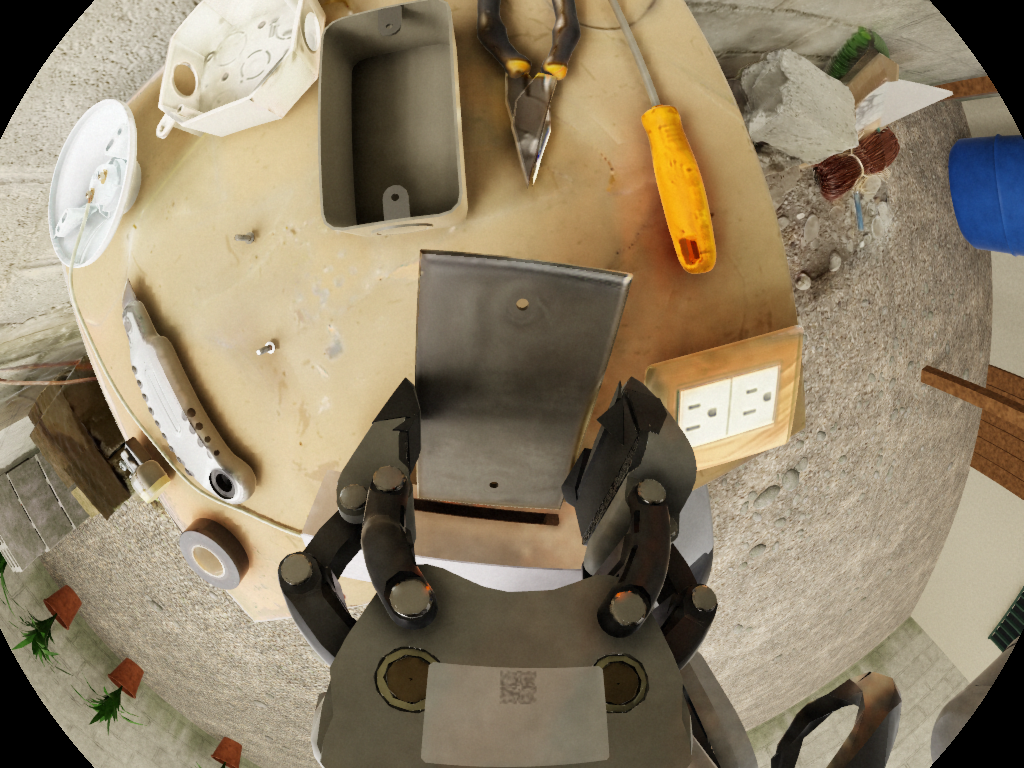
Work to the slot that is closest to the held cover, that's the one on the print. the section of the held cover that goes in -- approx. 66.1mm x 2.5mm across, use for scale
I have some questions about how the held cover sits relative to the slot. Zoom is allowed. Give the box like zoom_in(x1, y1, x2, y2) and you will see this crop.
zoom_in(190, 190, 660, 660)
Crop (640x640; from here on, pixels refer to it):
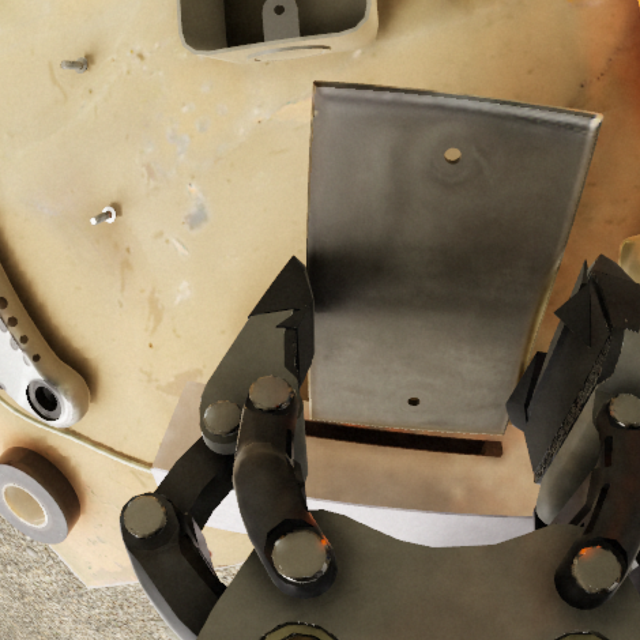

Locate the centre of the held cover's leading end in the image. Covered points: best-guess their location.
[408, 427]

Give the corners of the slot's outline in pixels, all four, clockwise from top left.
[289, 418], [484, 441], [486, 455], [286, 431]

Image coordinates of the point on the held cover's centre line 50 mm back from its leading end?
[428, 311]

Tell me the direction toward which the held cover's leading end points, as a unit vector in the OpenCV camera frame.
[-0.15, 0.84, 0.53]

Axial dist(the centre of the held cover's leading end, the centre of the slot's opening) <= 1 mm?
No

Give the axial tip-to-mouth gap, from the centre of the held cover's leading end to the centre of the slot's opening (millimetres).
9 mm

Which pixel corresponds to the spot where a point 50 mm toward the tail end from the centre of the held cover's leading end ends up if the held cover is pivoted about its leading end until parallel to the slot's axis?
[434, 314]

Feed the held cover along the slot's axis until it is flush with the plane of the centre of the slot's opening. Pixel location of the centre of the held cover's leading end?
[404, 442]

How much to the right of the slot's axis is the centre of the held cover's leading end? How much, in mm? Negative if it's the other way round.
+6

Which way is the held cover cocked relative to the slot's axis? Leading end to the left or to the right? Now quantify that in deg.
Right, 2°

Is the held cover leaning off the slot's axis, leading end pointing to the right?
Yes

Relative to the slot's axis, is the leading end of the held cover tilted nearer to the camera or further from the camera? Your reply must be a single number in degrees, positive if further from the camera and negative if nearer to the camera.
-1

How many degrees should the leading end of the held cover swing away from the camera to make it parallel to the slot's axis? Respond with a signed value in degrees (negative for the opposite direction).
+1
